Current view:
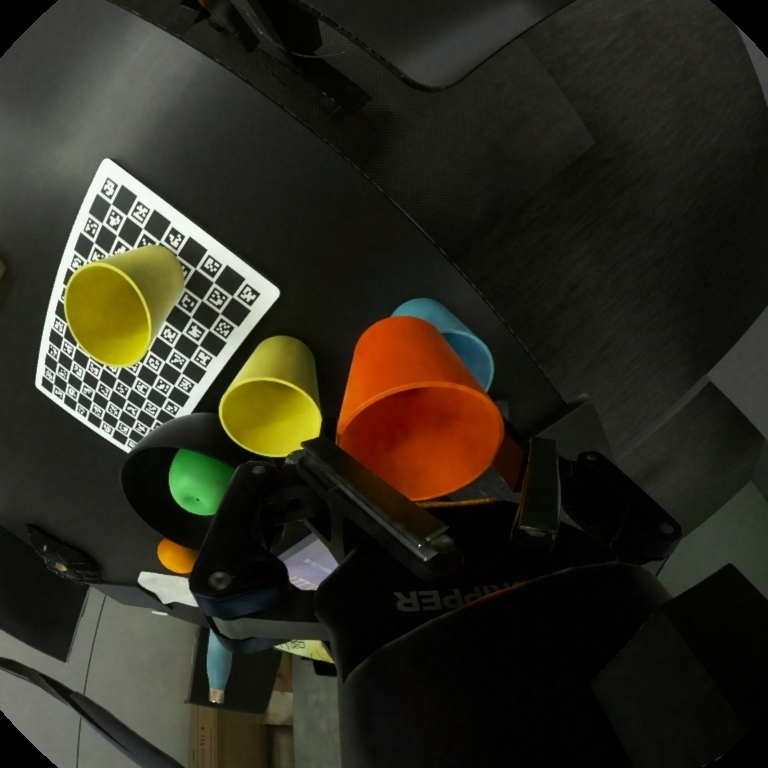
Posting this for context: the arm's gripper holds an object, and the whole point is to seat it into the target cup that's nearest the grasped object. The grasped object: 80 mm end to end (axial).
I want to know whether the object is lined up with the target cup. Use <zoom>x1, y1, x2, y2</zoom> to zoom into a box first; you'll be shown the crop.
<zoom>260, 170, 590, 500</zoom>
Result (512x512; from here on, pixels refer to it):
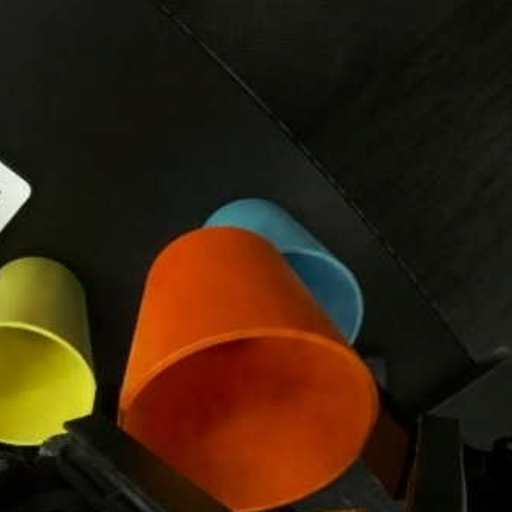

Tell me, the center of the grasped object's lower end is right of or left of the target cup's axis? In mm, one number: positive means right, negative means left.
-20.3

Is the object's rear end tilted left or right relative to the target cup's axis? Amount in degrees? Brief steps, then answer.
Leading end at [217, 288]
50 mm back along its center line: [235, 369]
If it were straight, that would be at [238, 367]
The difference has a component of 3.3 px left
At about 3.04 px/mm, that's 3.3 / 3.04 = 1.1 mm
Its rear end leans asin(1.1 / 50) = 1° that way, so its leading end points right
=> Left, 1°

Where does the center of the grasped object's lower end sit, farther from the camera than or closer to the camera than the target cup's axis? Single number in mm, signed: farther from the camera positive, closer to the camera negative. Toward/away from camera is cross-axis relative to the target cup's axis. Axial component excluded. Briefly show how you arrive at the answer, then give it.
Leading end at [217, 288], target cup at [281, 325]
Gap along the axis ≈ 5.2 mm
Pushed straight in, it lands at [216, 282]
Its miss has a component of 62.2 px closer to the camera
Scale that way ≈ 1.92 px/mm
Offset = 62.2 / 1.92 = 32.4 mm
=> -32.4

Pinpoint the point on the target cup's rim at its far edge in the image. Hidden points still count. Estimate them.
[297, 382]

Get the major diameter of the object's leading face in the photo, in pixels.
141 px

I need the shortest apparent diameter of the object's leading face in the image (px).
119 px

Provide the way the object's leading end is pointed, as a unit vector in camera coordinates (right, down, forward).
[-0.08, -0.60, 0.80]

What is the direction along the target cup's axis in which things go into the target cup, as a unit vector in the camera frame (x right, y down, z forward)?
[-0.10, -0.58, 0.81]

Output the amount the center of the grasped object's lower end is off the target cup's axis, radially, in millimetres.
38.2 mm
